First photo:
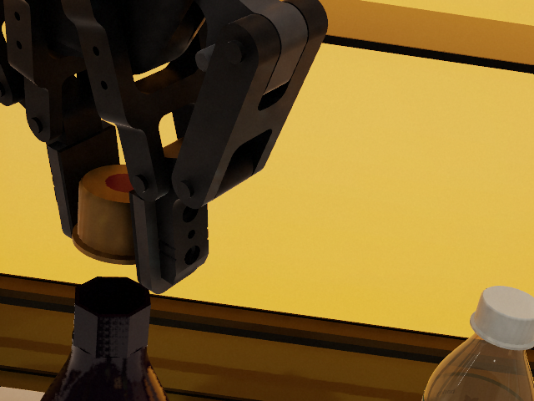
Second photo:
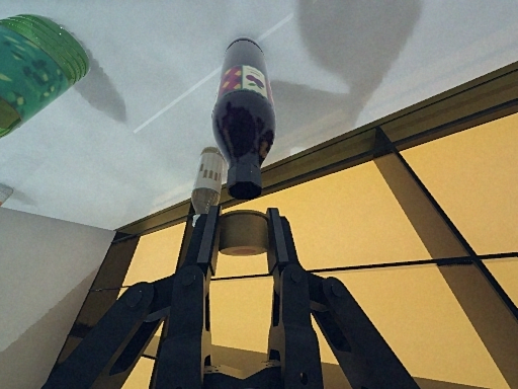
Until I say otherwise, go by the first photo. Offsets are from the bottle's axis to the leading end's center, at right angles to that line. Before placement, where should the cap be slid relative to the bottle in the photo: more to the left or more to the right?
It should be slid more to the left.

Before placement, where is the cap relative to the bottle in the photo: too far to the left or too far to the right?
It's too far to the right.

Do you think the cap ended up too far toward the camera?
No
